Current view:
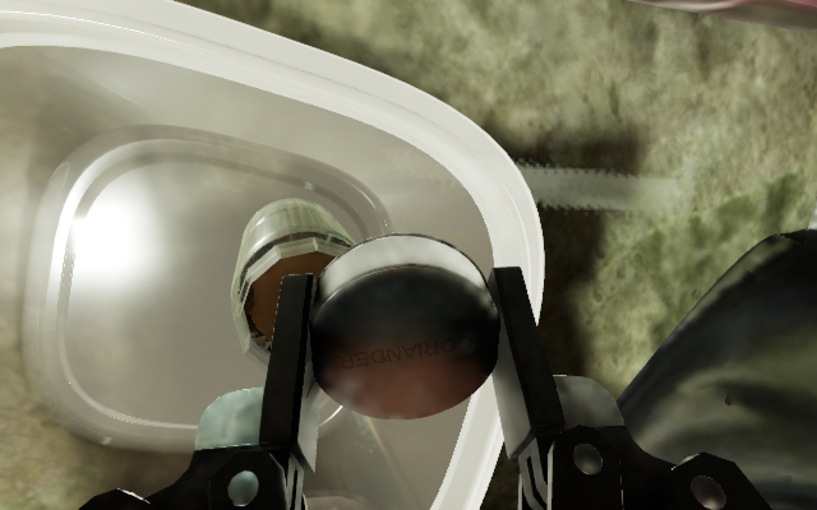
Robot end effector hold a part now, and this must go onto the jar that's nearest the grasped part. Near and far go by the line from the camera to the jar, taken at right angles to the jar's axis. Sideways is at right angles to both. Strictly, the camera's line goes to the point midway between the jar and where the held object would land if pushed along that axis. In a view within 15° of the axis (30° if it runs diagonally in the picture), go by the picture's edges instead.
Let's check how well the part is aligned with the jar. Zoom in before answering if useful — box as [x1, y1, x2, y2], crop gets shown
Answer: [120, 40, 590, 510]
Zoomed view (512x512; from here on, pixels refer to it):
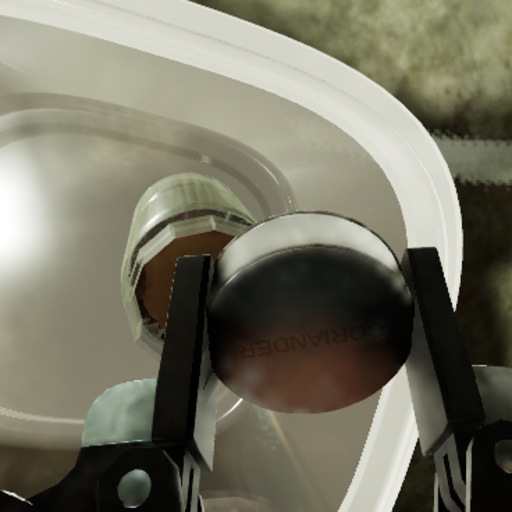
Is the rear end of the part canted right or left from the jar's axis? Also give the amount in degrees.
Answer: left, 17°
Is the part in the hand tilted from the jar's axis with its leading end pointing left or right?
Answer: right
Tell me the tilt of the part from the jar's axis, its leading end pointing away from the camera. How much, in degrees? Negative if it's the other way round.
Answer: -7
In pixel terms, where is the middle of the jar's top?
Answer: [210, 302]
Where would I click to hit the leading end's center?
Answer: [306, 297]
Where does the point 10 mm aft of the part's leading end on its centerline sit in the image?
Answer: [309, 325]
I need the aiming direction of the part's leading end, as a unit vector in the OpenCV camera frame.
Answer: [-0.07, -0.46, 0.89]
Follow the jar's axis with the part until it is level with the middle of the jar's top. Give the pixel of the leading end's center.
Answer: [295, 283]
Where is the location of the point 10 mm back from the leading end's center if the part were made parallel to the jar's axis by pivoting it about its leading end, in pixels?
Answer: [319, 315]
